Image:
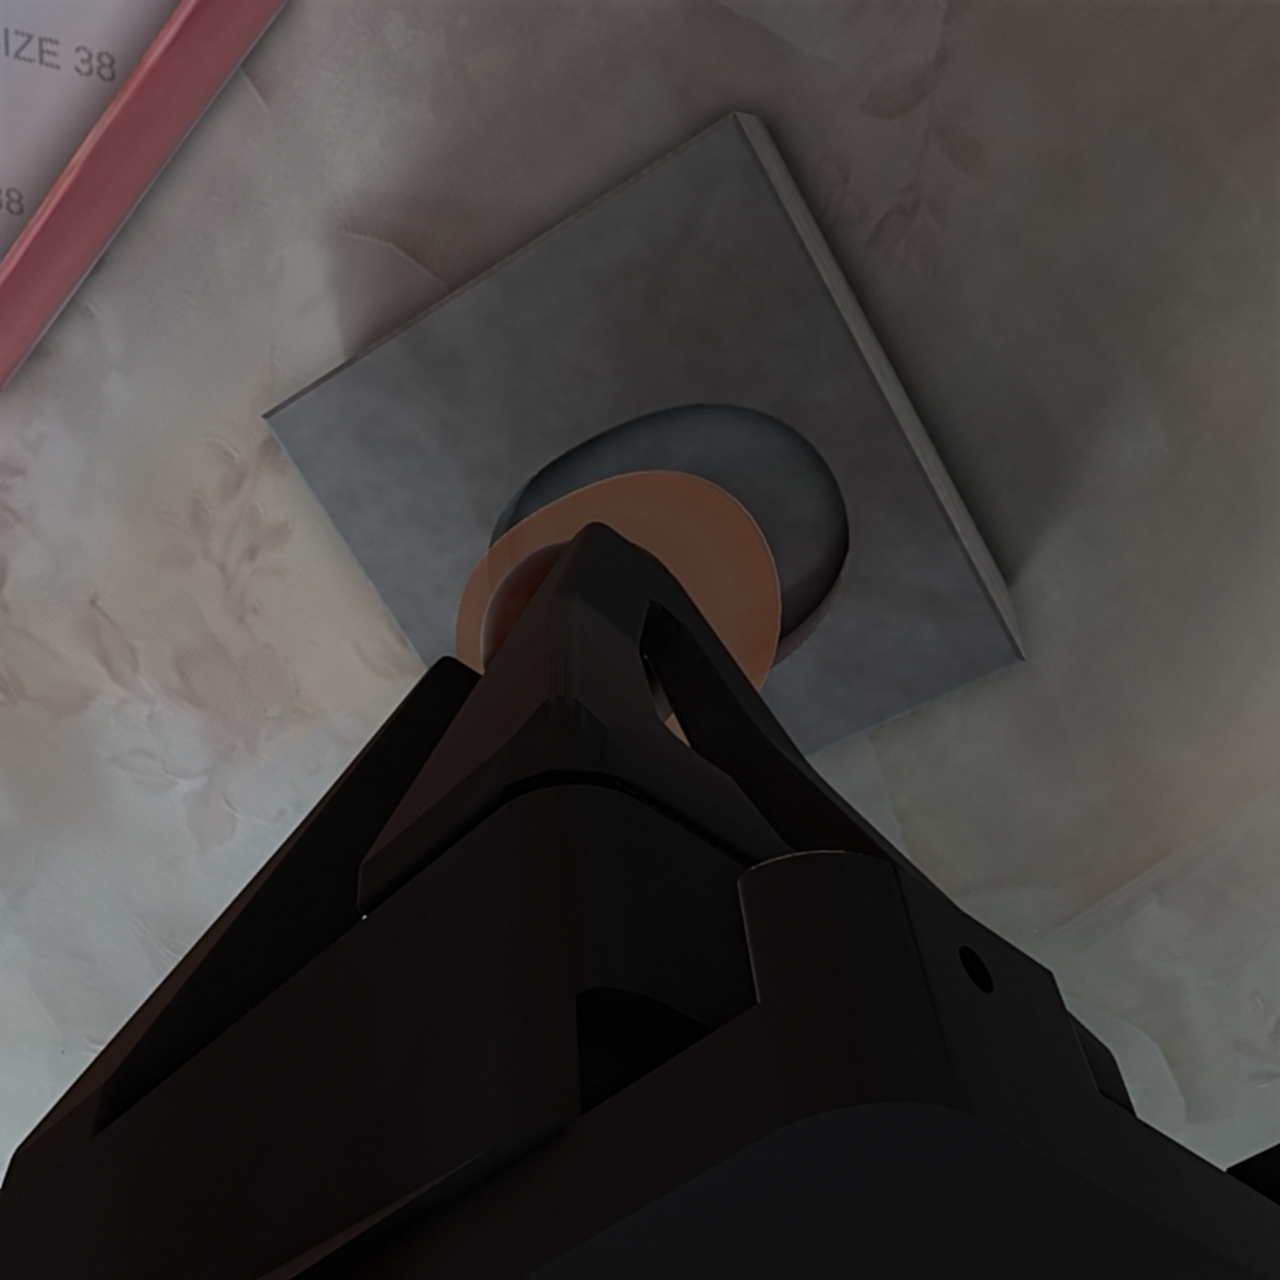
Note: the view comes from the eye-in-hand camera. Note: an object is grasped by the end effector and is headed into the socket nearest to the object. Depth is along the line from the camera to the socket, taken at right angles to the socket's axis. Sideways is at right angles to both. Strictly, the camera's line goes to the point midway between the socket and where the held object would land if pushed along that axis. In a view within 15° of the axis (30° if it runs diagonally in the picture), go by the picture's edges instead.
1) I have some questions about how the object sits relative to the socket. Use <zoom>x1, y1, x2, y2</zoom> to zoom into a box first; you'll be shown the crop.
<zoom>240, 220, 1030, 1010</zoom>
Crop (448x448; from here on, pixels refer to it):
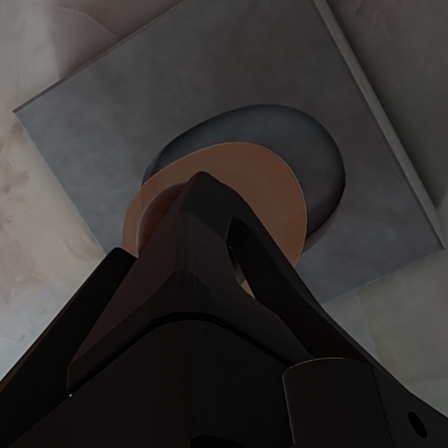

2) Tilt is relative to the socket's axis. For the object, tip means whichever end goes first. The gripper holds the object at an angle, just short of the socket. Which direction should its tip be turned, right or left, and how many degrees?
Left, 25 degrees

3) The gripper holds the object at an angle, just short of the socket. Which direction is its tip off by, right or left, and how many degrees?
Right, 25 degrees

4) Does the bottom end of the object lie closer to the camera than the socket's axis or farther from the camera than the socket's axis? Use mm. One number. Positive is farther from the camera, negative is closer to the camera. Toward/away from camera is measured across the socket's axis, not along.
8.4

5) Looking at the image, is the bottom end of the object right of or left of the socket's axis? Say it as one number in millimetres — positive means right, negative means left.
-1.4

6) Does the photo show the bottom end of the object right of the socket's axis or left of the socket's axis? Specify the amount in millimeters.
1.4 mm left

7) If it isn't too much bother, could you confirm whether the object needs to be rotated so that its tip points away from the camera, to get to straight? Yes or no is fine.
No

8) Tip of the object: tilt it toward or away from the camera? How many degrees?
Toward, 5°

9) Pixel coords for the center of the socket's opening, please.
[239, 192]

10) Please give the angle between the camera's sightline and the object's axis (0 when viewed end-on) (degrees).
31

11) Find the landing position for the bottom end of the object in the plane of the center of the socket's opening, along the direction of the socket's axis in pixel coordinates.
[217, 217]

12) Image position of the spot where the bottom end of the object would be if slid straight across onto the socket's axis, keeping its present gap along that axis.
[232, 204]

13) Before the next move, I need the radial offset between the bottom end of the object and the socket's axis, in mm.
8.5
